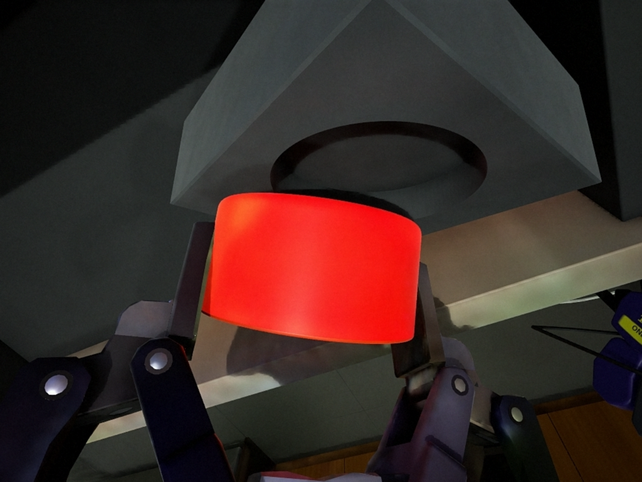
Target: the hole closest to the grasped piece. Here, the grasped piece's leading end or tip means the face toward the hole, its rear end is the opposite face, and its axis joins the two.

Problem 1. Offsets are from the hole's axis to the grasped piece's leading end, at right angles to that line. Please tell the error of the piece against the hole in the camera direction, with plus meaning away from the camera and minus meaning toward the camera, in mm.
+4.3 mm

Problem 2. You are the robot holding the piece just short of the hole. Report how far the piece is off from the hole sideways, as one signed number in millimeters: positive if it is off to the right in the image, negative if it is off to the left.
-18.1 mm

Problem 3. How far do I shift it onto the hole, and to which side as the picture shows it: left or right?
18.1 mm to the right

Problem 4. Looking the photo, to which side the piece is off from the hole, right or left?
Left

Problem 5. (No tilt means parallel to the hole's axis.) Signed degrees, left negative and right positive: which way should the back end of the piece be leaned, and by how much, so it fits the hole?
+7°

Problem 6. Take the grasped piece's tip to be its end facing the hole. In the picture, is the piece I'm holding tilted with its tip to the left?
No

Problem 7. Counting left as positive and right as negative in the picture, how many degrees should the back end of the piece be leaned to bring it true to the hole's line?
-7°

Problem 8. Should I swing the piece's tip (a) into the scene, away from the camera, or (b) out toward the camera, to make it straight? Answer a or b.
a

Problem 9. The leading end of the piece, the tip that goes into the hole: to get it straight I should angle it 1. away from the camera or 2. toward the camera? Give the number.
1
